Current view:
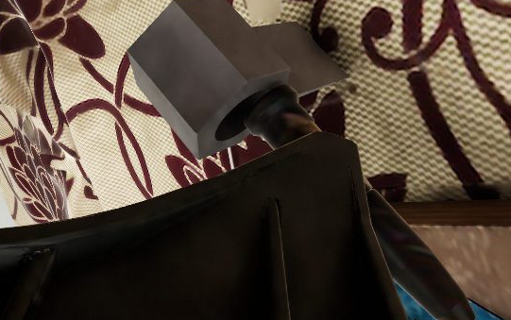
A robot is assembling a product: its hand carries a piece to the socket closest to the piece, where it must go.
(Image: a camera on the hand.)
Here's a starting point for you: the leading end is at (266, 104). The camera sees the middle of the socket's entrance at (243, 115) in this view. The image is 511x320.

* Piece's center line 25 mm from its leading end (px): (323, 167)
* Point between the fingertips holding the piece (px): (295, 149)
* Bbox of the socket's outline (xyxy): [214, 89, 271, 141]
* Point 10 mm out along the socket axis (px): (265, 140)
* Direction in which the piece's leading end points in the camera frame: [-0.64, -0.72, 0.28]
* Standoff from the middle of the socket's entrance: 2.2 mm
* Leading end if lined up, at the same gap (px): (248, 121)
